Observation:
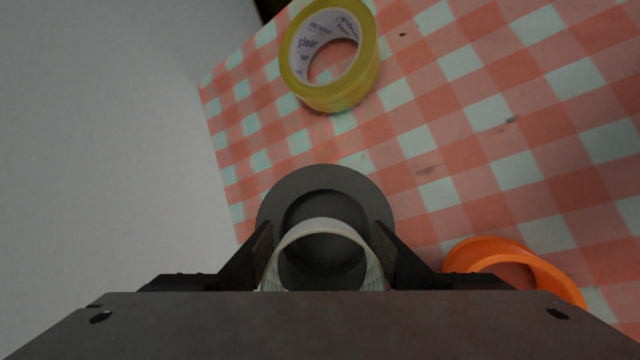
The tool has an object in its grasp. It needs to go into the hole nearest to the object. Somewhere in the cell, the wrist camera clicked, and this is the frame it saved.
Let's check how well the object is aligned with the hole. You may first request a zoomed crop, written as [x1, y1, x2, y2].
[200, 140, 420, 360]
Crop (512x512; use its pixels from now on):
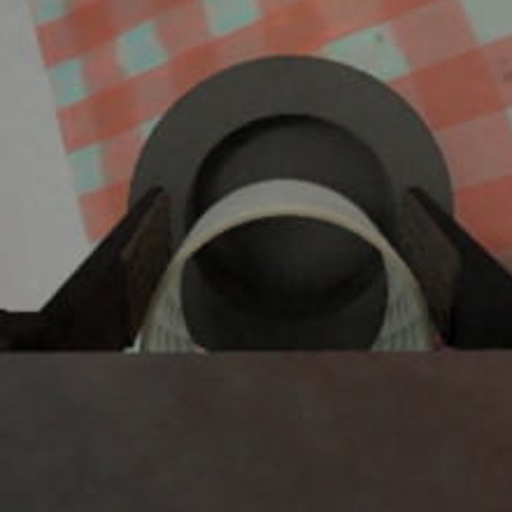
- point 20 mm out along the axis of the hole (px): (292, 239)
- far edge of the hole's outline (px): (296, 321)

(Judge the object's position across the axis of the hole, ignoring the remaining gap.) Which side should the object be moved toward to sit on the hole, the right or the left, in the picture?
right

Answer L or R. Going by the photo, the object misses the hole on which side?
L

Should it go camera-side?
Yes.

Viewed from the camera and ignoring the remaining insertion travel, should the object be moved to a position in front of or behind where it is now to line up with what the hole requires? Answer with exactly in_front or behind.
in_front
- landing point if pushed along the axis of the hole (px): (283, 270)
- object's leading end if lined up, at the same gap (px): (292, 235)
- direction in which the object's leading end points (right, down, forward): [-0.01, 0.02, 1.00]

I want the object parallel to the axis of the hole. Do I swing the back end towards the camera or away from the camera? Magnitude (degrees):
away, 5.7°
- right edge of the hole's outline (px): (397, 213)
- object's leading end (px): (284, 291)
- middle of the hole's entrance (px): (291, 219)

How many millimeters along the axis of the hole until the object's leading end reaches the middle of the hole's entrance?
Unclear at this size: probably 2 to 23 mm. A closer look would settle it.
